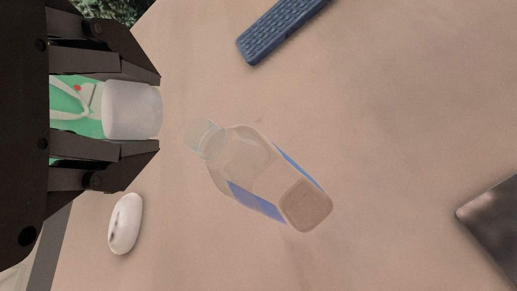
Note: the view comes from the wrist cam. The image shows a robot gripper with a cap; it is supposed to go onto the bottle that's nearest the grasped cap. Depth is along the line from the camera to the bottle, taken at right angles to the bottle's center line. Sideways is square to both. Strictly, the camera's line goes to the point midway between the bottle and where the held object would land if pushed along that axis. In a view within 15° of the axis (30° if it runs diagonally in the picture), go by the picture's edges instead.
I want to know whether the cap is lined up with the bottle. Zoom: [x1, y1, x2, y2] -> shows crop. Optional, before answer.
[90, 30, 270, 210]
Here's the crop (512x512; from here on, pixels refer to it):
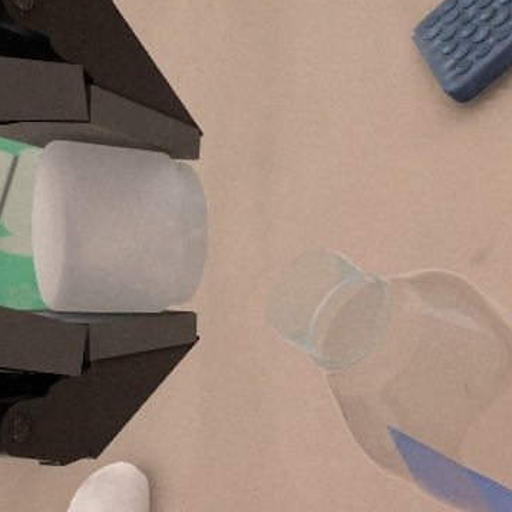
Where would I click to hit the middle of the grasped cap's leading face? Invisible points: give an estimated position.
(182, 234)
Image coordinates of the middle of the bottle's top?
(307, 293)
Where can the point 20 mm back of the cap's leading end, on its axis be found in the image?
(74, 227)
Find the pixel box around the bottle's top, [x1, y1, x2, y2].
[269, 248, 346, 340]
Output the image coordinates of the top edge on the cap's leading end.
(189, 163)
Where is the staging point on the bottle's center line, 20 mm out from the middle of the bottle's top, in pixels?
(248, 254)
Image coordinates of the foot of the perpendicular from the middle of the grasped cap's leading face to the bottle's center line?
(174, 205)
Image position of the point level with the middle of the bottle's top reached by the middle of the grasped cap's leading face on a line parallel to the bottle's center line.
(319, 321)
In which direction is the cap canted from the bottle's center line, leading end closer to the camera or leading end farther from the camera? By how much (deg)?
closer, 3.0 degrees
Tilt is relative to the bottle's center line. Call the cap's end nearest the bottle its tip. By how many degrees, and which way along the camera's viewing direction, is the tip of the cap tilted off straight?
3.0° toward the camera
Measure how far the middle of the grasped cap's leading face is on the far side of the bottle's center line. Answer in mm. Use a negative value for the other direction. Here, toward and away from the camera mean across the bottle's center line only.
-11
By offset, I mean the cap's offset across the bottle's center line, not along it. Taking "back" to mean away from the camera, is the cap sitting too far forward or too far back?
too far forward
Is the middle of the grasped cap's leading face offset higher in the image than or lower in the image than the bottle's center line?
lower
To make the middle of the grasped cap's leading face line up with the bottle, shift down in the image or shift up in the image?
up
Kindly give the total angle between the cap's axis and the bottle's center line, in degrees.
29.2 degrees
